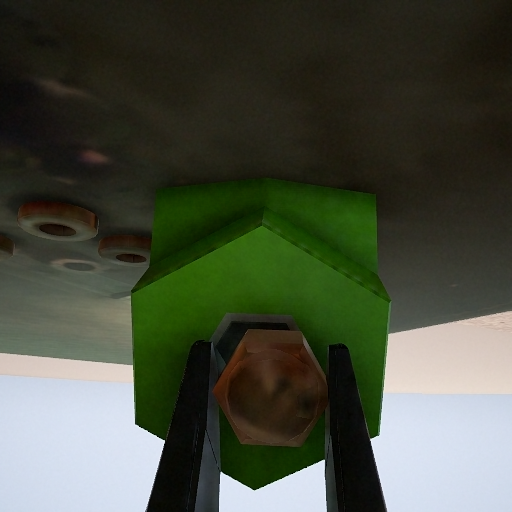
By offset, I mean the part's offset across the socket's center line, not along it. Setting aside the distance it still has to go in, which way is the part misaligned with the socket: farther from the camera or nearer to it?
Nearer
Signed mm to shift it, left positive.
3 mm
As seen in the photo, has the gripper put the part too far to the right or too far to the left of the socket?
It has put it too far to the right.
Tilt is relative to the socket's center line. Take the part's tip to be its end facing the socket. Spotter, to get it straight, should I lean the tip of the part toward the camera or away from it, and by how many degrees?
Toward the camera, 13°
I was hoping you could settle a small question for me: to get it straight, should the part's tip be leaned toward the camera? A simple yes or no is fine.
Yes
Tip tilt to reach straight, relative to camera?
13° toward the camera.
